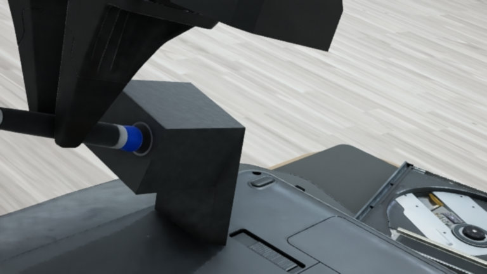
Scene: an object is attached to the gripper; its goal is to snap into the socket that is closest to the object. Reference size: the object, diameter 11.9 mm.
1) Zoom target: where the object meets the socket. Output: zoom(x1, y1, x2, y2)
zoom(70, 90, 190, 210)
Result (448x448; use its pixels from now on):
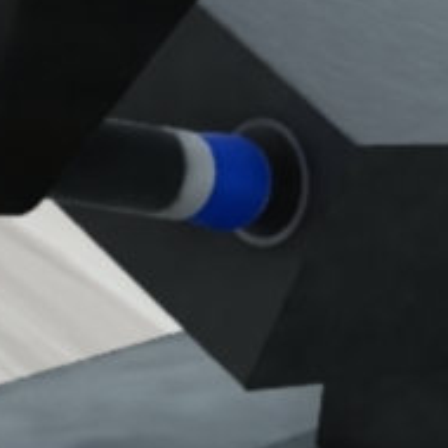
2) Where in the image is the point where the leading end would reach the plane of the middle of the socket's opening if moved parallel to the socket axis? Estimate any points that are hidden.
(266, 184)
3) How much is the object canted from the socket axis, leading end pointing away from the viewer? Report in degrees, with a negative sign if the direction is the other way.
5.9
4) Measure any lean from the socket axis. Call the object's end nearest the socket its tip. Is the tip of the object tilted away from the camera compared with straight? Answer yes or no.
yes
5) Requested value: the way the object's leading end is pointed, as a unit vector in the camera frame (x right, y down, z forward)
[0.53, 0.10, 0.84]
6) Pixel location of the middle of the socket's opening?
(261, 181)
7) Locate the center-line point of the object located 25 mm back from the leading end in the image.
(106, 163)
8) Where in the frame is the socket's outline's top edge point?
(260, 125)
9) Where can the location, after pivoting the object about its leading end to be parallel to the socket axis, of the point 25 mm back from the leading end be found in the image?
(90, 189)
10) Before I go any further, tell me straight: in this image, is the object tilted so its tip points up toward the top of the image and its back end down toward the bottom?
No
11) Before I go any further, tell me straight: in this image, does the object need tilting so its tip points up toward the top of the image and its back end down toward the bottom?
Yes
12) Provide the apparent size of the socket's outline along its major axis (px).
113 px
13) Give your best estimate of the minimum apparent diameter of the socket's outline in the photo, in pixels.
80 px
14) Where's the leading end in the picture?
(241, 184)
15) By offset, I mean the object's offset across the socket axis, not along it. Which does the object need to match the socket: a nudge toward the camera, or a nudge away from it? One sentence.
It needs a nudge away from the camera.
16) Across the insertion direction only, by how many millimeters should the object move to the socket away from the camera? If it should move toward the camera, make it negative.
+0.8 mm
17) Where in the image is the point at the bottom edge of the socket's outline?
(263, 238)
